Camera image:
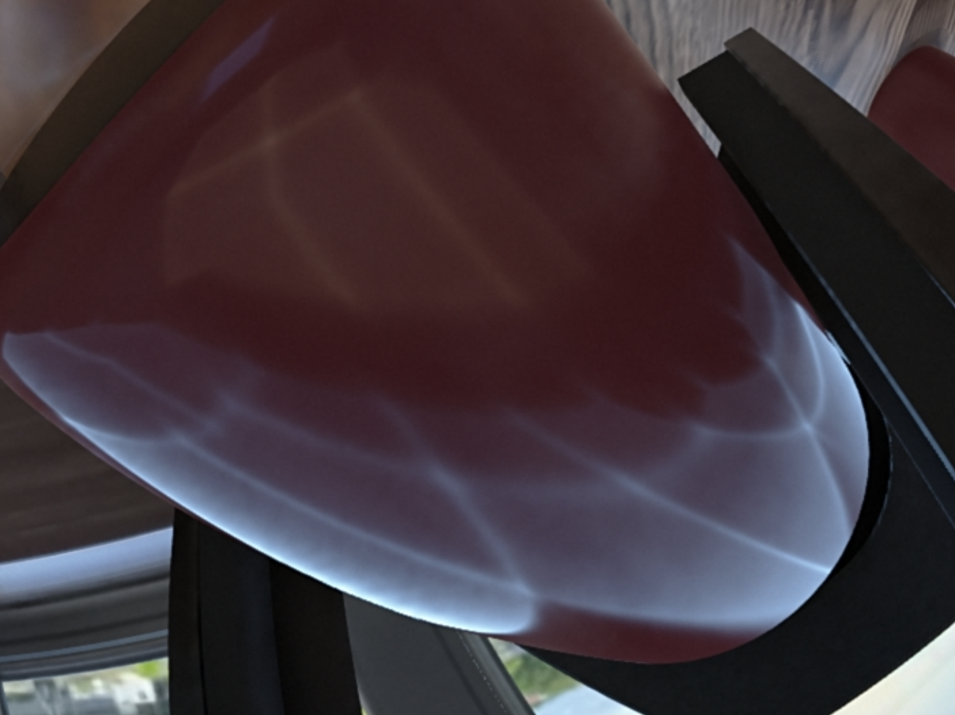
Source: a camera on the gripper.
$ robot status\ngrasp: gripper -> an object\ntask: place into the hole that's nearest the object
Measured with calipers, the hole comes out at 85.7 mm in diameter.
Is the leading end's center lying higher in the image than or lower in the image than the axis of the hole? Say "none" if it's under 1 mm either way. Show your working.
Leading end at (655, 459), hole at (712, 465)
Gap along the axis ≈ 30.2 mm
Pushed straight in, it lands at (697, 462)
Its miss has a component of 2.0 px toward the top of the picture
Scale that way ≈ 3.96 px/mm
Offset = 2.0 / 3.96 = 0.5 mm
=> none

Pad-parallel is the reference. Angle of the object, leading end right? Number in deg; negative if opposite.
0

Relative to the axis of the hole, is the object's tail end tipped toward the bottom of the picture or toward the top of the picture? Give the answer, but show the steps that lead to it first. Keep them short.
Leading end at (655, 459)
50 mm back along its center line: (524, 366)
If it were straight, that would be at (525, 444)
The difference has a component of 78.1 px toward the top of the picture
At about 7.22 px/mm, that's 78.1 / 7.22 = 10.8 mm
Its tail end leans asin(10.8 / 50) = 12° that way, so its leading end points toward the bottom of the picture
=> up

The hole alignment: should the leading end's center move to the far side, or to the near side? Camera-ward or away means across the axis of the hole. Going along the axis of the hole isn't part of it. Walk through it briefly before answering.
Leading end at (655, 459), hole at (712, 465)
Gap along the axis ≈ 30.2 mm
Pushed straight in, it lands at (697, 462)
Its miss has a component of 14.6 px to the far side
Scale that way ≈ 3.97 px/mm
Offset = 14.6 / 3.97 = 3.7 mm
=> near side

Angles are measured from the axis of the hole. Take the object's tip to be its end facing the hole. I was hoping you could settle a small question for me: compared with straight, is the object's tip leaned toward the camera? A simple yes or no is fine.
Yes

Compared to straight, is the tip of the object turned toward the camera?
Yes
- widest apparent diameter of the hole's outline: 341 px
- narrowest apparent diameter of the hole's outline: 328 px
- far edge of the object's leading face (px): (488, 441)
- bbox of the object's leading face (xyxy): [481, 283, 868, 662]
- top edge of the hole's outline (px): (722, 299)
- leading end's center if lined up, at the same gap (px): (672, 463)
